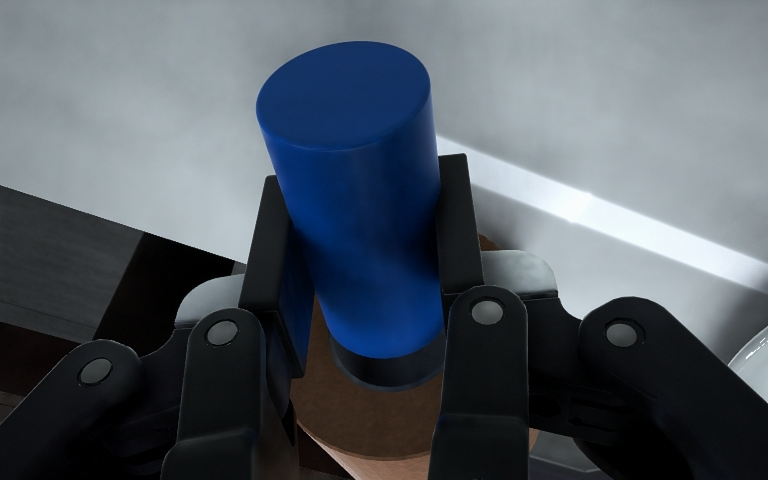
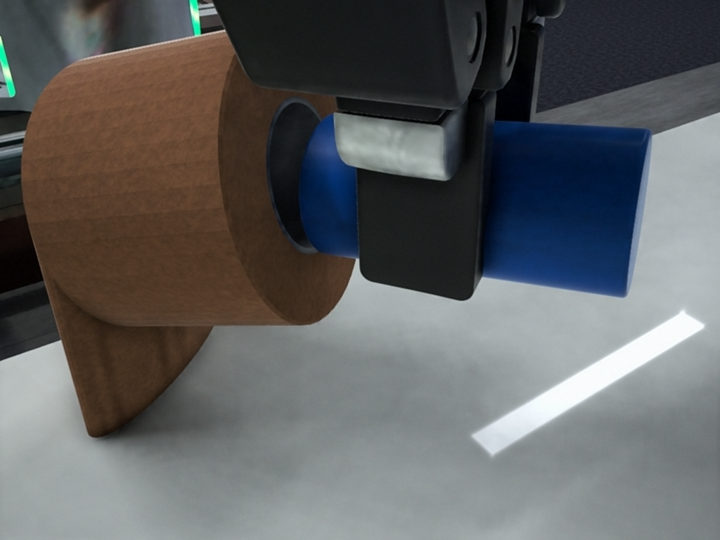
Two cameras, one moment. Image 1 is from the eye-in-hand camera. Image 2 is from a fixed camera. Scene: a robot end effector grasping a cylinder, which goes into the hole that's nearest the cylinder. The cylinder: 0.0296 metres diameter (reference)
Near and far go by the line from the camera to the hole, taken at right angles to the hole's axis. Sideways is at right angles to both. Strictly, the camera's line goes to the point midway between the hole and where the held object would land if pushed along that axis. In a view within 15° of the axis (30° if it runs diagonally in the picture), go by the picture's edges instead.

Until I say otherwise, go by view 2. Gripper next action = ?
Swing the cylinder's rear end 10° toward the top of the picture and 3° away from the viewer, pivoting on its leading end. Move the cylinder 2.2 mm toward the top of the picture and 1.2 mm toward the viewer. Then guide it straight in.
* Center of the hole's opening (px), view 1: (395, 324)
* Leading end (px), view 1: (388, 304)
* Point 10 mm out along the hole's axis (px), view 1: (384, 305)
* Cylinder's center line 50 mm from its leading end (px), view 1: (351, 137)
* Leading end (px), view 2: (332, 184)
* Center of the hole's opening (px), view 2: (306, 176)
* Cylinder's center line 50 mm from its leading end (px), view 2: (577, 208)
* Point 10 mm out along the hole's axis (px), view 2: (349, 171)
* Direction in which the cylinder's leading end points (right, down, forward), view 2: [-0.90, -0.14, 0.41]
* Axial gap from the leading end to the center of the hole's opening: 5.4 mm
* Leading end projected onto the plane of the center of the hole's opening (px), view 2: (309, 186)
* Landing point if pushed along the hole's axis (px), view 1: (393, 315)
